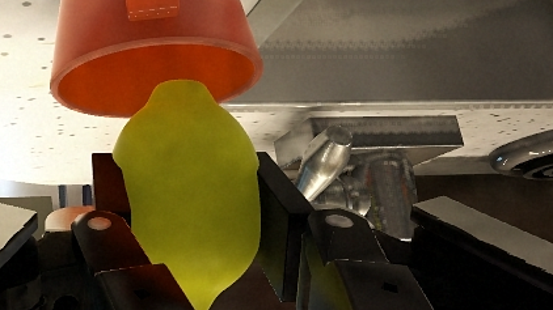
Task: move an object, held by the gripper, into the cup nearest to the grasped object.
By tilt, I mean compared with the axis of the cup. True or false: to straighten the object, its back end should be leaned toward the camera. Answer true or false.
true

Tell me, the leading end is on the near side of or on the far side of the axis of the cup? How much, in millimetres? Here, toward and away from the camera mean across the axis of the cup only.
3 mm to the near side

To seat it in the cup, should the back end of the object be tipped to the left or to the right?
right

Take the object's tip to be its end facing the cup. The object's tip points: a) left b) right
b

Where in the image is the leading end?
[179, 81]

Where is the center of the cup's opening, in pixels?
[155, 86]

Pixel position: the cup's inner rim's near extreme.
[148, 47]

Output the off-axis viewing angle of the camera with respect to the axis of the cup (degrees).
70

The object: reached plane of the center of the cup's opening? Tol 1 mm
Yes

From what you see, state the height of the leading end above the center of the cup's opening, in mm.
0

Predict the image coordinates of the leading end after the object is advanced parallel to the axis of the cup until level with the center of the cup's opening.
[179, 80]

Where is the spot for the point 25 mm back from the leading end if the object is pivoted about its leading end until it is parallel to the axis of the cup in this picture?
[190, 171]

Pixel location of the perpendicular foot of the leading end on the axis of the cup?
[155, 87]
